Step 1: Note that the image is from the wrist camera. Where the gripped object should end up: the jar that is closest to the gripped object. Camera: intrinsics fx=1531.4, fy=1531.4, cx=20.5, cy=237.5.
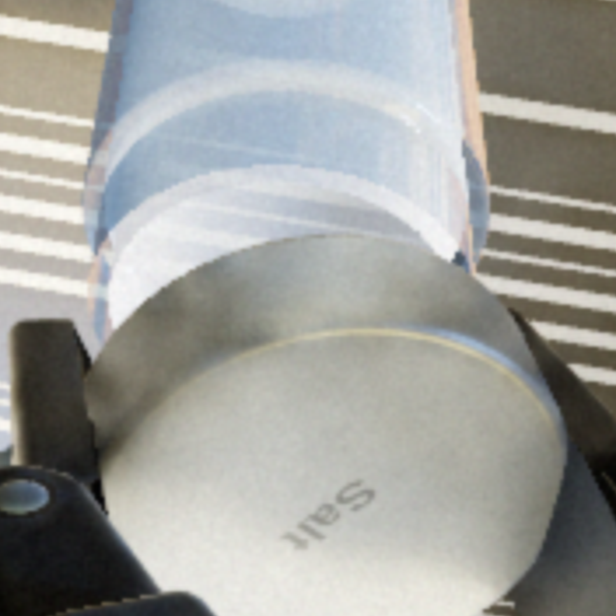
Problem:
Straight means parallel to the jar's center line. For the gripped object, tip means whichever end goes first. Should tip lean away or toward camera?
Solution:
toward
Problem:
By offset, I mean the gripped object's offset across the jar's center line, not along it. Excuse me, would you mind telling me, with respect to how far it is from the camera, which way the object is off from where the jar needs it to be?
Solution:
Too far from the camera
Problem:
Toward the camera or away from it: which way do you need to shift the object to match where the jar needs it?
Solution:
Toward
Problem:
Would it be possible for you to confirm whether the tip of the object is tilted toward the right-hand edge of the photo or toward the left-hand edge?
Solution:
It is tilted toward the left-hand edge.
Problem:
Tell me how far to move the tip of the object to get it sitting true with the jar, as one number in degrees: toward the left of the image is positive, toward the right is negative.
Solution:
-11°
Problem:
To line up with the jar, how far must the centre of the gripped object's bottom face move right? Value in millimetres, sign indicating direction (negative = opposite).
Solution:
-2.5
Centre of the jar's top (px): [280, 235]
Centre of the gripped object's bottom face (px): [301, 417]
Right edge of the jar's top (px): [484, 240]
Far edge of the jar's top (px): [278, 367]
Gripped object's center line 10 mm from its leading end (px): [321, 490]
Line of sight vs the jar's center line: 43°
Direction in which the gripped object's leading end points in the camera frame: [-0.04, -0.57, 0.82]
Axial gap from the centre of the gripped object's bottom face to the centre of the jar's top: 22.7 mm
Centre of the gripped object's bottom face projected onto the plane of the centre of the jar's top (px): [303, 256]
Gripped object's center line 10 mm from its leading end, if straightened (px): [299, 500]
